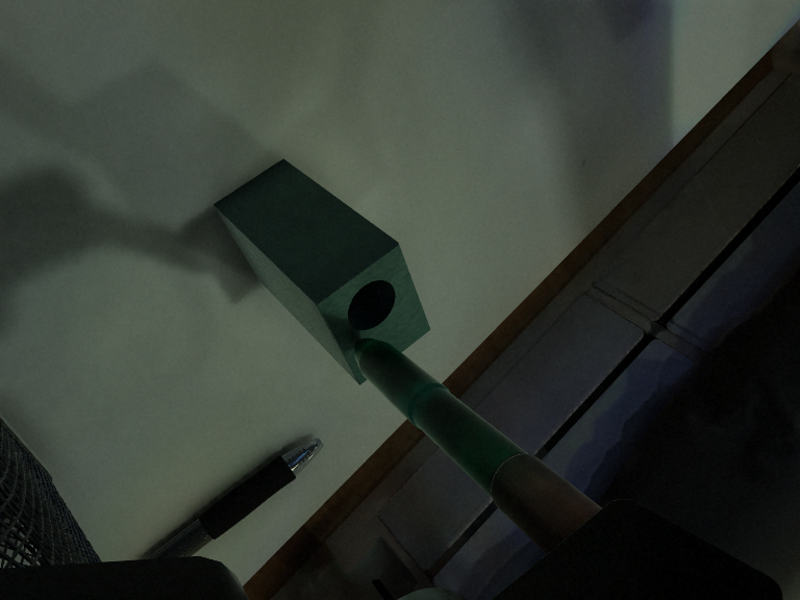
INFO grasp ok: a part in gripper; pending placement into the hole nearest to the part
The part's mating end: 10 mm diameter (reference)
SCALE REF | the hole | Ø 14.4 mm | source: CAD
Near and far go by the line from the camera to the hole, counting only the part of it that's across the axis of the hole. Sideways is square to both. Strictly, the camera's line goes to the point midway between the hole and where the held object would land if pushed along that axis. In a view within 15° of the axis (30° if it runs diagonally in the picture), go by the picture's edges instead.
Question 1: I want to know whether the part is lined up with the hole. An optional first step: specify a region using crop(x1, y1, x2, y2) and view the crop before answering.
crop(280, 240, 490, 450)
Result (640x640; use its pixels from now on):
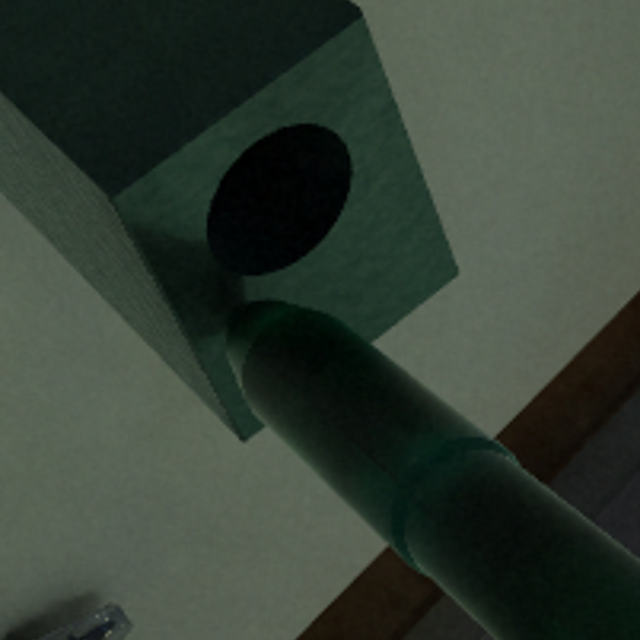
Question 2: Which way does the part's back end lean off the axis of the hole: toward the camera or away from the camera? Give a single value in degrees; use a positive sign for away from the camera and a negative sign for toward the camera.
-22
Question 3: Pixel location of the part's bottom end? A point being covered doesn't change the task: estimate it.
(242, 319)
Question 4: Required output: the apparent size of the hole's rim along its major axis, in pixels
174 px
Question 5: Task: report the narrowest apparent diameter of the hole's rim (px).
117 px
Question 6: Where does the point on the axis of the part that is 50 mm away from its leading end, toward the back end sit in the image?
(518, 556)
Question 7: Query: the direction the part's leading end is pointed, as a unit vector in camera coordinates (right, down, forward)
[-0.40, -0.24, 0.89]
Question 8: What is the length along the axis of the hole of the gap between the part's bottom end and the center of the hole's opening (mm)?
1.5 mm
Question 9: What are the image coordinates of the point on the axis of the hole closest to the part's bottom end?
(291, 209)
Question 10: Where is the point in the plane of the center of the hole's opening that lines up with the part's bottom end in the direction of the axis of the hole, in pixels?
(232, 310)
